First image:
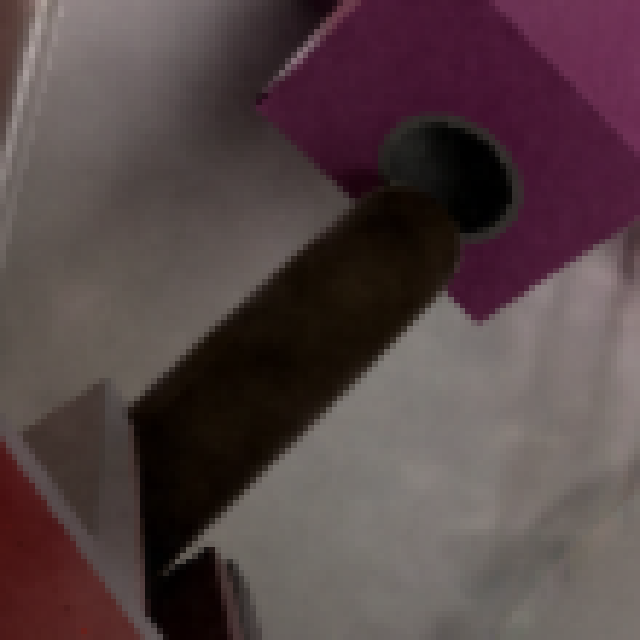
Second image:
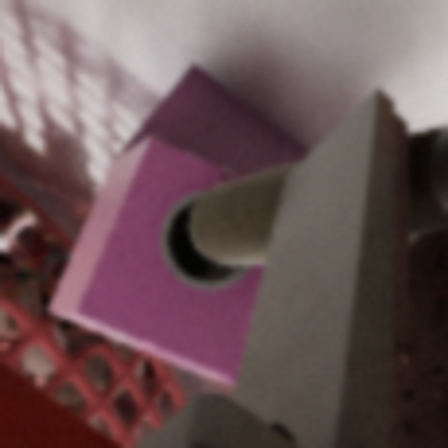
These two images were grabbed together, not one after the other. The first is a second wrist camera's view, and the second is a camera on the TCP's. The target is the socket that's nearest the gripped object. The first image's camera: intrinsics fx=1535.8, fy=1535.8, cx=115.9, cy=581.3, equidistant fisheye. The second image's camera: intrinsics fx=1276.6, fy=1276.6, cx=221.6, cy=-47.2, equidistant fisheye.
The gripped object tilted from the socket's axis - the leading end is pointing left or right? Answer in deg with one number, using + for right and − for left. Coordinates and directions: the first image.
10
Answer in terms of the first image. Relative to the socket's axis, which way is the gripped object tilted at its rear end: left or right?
left
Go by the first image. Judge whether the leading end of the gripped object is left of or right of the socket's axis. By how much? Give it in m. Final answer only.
0.000 m
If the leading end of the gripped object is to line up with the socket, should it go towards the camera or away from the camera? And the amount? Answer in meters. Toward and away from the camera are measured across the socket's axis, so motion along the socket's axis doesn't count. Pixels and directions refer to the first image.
towards, 0.002 m
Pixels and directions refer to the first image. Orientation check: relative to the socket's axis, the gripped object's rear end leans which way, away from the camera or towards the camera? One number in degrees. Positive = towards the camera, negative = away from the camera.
-3
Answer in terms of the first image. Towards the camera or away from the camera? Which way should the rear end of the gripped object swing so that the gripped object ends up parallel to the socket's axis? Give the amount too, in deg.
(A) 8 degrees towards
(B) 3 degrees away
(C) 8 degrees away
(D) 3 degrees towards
D
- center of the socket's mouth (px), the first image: [449, 179]
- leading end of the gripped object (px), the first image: [416, 230]
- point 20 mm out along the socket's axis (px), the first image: [397, 262]
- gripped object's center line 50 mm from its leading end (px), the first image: [185, 451]
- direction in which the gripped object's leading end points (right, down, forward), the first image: [0.62, -0.62, 0.48]
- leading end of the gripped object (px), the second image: [222, 226]
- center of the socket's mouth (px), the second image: [209, 240]
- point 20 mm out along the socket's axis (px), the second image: [233, 235]
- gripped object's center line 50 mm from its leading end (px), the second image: [348, 199]
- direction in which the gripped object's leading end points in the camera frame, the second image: [-0.40, 0.28, 0.87]
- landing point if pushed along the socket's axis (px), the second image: [211, 228]
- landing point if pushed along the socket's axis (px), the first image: [441, 190]
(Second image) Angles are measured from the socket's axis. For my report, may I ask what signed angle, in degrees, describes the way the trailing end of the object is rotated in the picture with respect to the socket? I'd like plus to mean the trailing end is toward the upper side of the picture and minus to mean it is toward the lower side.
+2°
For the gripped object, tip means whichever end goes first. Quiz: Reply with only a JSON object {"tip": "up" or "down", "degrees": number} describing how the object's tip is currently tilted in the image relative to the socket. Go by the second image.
{"tip": "down", "degrees": 2}
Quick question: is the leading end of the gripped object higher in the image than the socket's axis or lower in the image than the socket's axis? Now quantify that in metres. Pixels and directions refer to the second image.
higher, 0.002 m
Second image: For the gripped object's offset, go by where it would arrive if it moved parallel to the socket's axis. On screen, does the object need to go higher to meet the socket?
No
